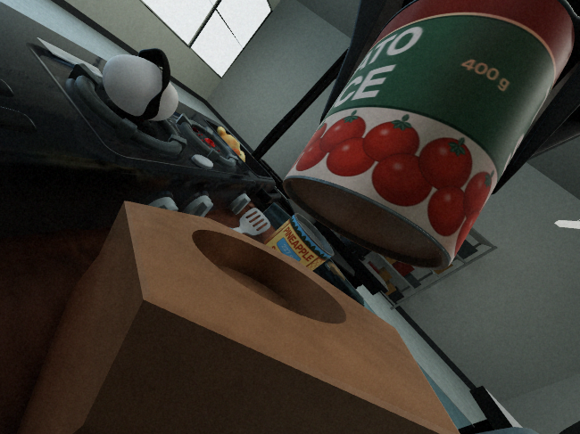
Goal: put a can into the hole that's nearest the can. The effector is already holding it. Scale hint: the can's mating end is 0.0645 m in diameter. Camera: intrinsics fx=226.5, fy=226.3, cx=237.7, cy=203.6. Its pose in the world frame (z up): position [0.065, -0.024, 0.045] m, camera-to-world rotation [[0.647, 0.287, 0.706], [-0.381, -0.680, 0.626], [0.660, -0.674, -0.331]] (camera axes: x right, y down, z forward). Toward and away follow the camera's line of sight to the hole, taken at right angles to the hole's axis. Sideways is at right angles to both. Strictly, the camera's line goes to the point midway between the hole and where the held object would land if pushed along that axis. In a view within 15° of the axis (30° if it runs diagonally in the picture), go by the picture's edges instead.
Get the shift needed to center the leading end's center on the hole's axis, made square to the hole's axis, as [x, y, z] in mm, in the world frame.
[-15.0, 15.1, -7.0]
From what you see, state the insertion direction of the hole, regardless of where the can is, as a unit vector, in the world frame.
[0.00, -0.42, -0.91]
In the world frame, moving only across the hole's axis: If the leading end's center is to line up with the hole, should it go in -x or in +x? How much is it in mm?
-x, 15 mm
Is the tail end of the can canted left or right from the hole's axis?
right
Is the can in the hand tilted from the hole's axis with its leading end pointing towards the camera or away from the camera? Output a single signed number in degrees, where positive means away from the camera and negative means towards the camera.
-8
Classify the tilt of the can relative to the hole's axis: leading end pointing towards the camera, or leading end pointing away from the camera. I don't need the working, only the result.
towards
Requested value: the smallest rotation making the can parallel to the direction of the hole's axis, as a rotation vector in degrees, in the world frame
[-1, -9, 4]
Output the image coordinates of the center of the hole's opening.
(265, 266)
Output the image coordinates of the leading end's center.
(349, 223)
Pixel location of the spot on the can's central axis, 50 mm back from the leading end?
(410, 125)
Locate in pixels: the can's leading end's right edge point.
(435, 270)
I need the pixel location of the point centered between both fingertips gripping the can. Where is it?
(396, 150)
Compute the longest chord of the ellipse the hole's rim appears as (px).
176 px
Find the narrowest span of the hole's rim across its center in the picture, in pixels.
41 px
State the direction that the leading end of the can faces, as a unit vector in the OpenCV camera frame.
[-0.56, 0.83, -0.07]
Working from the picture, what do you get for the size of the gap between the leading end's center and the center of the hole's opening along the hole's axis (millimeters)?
32 mm
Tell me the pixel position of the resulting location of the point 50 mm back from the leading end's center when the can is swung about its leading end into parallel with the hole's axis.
(406, 112)
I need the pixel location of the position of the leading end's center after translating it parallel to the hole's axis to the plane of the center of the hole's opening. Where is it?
(314, 291)
